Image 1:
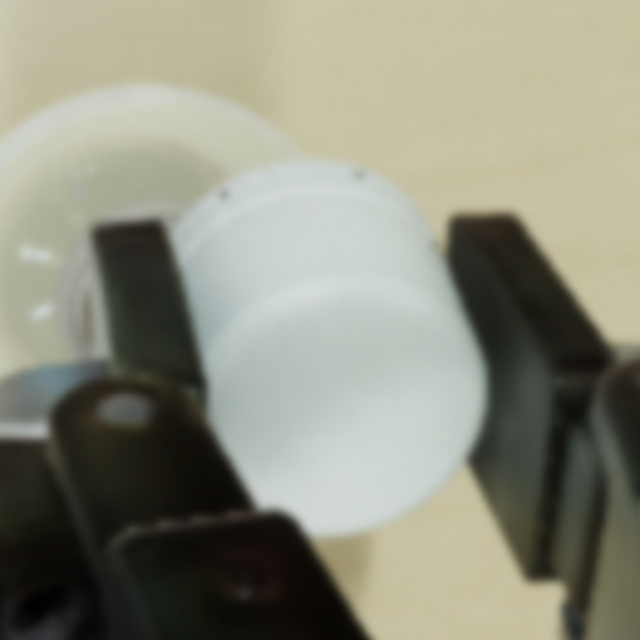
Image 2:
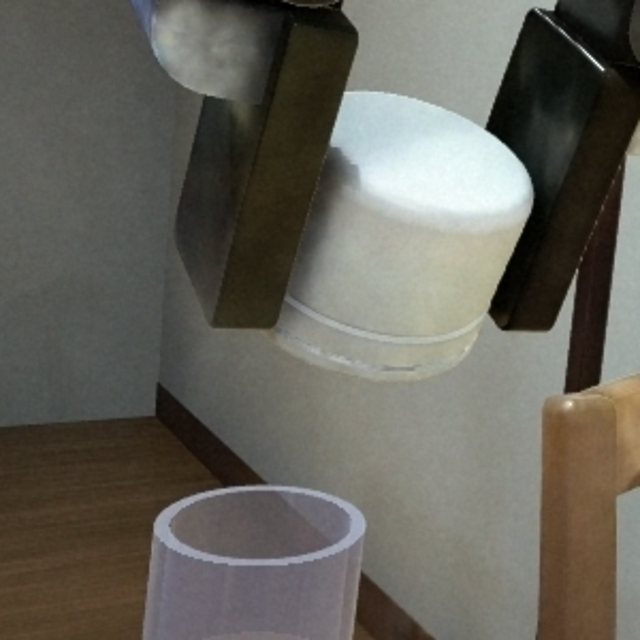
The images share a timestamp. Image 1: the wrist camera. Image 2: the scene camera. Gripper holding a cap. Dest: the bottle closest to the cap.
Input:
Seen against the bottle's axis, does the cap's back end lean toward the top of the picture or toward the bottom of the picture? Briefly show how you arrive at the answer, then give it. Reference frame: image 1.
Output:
Leading end at [294, 291]
20 mm back along its center line: [328, 393]
If it were straight, that would be at [322, 300]
The difference has a component of 94.1 px toward the bottom of the picture
At about 10.57 px/mm, that's 94.1 / 10.57 = 8.9 mm
Its back end leans asin(8.9 / 20) = 26° that way, so its leading end points toward the top of the picture
Final answer: down
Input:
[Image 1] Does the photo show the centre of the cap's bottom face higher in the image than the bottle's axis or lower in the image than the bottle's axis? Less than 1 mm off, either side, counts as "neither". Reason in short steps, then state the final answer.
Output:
Leading end at [294, 291], bottle at [171, 316]
Gap along the axis ≈ 26.4 mm
Pushed straight on, it lands at [265, 282]
Its miss has a component of 33.5 px toward the top of the picture
Scale that way ≈ 8.25 px/mm
Offset = 33.5 / 8.25 = 4.1 mm
Final answer: higher
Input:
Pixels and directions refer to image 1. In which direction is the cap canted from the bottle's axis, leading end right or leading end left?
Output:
left
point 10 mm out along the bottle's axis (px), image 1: [176, 321]
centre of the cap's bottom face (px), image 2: [358, 302]
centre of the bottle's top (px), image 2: [263, 520]
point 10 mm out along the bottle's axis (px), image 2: [269, 442]
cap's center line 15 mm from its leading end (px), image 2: [393, 205]
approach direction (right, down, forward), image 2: [-0.11, 0.98, 0.14]
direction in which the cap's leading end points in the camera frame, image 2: [-0.37, 0.80, 0.47]
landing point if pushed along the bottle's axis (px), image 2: [341, 499]
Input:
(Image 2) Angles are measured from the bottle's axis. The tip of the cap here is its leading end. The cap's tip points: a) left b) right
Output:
a
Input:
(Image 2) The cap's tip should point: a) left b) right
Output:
b
